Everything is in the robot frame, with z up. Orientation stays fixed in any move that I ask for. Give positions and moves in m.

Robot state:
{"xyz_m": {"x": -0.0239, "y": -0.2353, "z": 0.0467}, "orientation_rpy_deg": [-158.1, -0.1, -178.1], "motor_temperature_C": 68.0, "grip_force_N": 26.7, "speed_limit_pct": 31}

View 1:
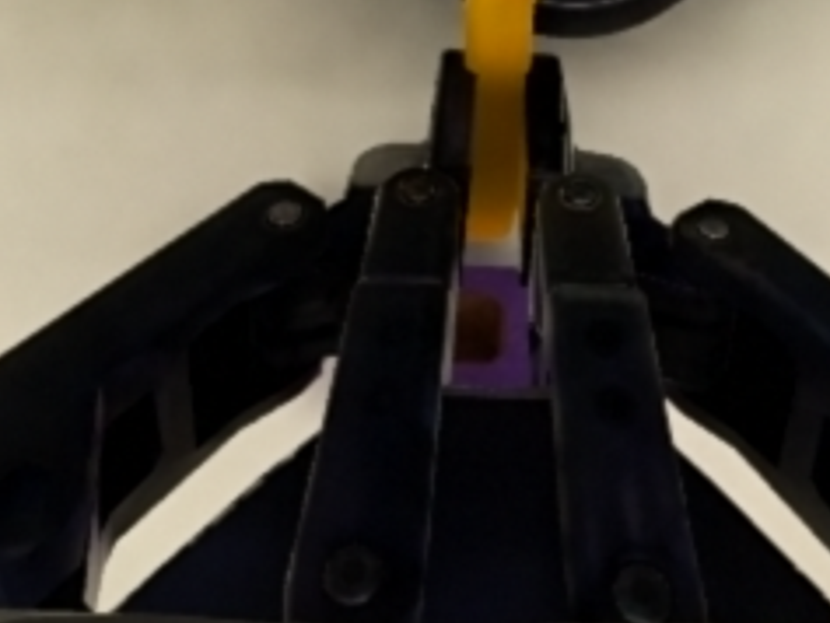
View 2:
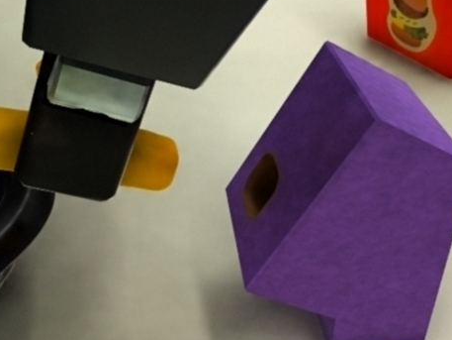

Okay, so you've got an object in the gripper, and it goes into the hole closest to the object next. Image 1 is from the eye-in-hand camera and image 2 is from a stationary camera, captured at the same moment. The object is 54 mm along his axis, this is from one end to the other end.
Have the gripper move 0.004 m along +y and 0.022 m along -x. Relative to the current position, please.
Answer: {"x": -0.0220, "y": 0.0040, "z": 0.0000}
